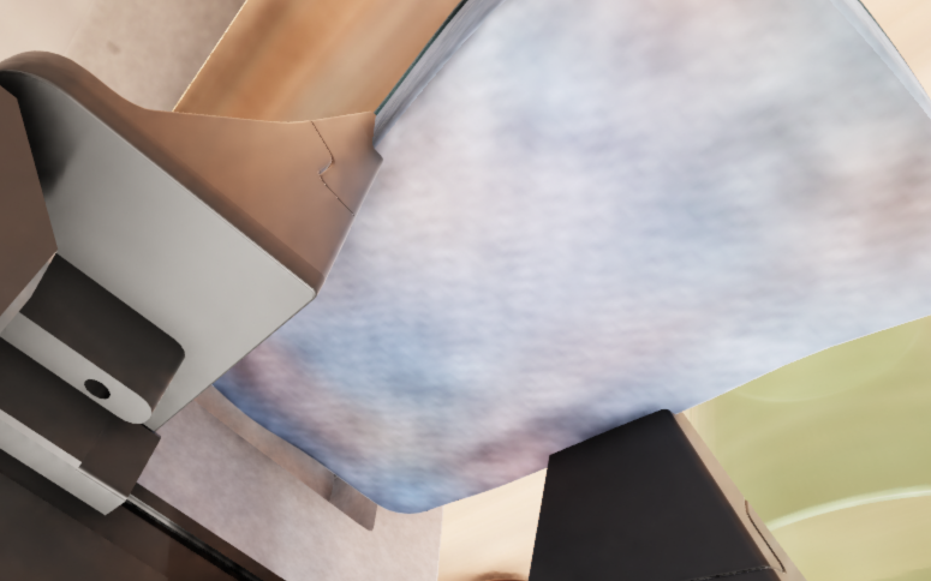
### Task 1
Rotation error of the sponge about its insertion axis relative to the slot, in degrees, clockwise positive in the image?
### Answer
+2.0

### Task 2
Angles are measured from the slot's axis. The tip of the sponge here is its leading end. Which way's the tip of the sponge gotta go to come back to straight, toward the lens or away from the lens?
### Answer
Toward

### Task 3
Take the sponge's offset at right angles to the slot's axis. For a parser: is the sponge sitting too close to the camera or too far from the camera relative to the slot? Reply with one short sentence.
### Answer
It is too close to the camera.

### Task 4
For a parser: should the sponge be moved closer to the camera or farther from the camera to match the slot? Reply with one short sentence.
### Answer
It should be moved farther from the camera.
